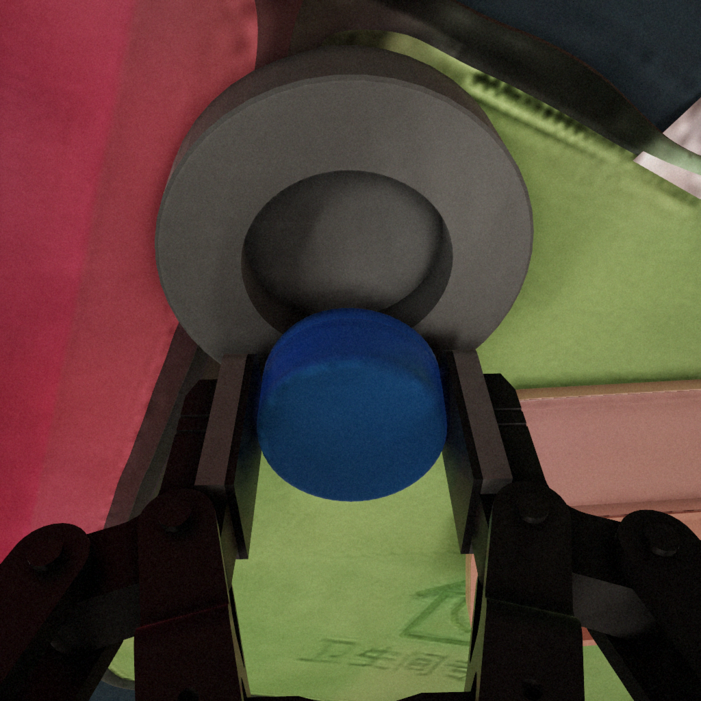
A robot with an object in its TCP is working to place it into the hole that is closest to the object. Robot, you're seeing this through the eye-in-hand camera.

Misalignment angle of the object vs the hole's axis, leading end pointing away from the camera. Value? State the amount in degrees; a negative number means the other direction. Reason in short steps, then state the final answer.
Leading end at (351, 382)
10 mm back along its center line: (351, 409)
If it were straight, that would be at (354, 414)
The difference has a component of 4.3 px toward the camera
At about 3.18 px/mm, that's 4.3 / 3.18 = 1.4 mm
Its rear end leans asin(1.4 / 10) = 8° that way, so its leading end points away from the camera
Answer: 8
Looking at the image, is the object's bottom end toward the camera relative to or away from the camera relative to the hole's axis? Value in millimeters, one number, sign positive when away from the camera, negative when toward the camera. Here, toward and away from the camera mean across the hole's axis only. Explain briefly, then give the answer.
Leading end at (351, 382), hole at (347, 269)
Gap along the axis ≈ 3.5 mm
Pushed straight in, it lands at (350, 372)
Its miss has a component of 101.9 px away from the camera
Scale that way ≈ 3.56 px/mm
Offset = 101.9 / 3.56 = 28.6 mm
Answer: 28.6
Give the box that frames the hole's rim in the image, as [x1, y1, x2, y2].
[241, 170, 452, 349]
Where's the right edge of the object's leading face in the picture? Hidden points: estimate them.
(439, 375)
